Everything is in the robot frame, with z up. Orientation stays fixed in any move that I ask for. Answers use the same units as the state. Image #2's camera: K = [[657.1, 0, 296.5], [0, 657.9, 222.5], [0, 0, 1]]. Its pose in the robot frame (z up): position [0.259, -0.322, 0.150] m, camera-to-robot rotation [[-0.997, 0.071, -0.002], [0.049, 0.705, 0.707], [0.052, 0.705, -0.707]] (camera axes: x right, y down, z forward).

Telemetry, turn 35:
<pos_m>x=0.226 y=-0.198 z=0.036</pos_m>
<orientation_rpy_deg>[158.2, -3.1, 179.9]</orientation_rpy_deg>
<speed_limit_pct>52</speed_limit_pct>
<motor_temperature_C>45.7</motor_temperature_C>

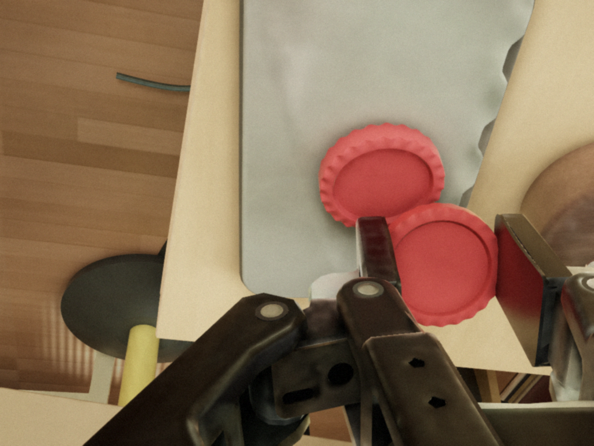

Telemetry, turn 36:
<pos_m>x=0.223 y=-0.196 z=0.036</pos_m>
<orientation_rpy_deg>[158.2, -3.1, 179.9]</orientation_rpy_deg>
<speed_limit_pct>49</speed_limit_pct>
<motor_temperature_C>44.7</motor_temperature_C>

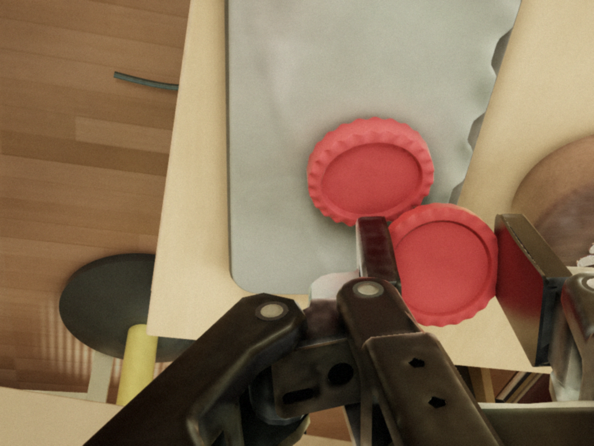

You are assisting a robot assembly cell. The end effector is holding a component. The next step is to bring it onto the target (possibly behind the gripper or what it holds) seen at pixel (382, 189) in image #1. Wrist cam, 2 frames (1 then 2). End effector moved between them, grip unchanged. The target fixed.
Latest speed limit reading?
49%
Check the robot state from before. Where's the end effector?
x=0.223 y=-0.196 z=0.036
